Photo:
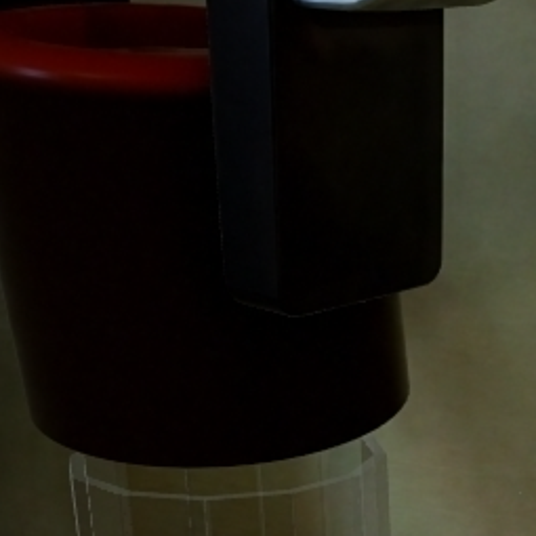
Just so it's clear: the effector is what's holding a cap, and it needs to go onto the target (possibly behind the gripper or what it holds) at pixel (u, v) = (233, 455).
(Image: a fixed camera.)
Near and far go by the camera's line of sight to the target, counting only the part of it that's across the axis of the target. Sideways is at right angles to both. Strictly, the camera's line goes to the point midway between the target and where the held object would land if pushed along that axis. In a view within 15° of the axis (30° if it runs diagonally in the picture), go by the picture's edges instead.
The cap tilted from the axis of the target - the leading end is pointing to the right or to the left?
right
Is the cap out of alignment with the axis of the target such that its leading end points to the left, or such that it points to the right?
right
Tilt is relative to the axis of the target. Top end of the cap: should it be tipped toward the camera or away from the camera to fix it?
away
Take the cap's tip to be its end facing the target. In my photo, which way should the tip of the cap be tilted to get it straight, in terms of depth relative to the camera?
Toward the camera
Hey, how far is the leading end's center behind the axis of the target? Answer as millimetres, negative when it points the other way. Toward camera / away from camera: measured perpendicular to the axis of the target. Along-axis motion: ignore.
-0.3
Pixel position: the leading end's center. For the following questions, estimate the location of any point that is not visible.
(228,394)
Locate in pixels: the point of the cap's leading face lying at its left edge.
(28,405)
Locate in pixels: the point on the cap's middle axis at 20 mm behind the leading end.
(207,213)
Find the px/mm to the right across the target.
9.6
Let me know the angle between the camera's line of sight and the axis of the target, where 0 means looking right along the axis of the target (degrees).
74°
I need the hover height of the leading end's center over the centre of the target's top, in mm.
7.1 mm
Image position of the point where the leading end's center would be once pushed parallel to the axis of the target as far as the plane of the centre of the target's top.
(233,455)
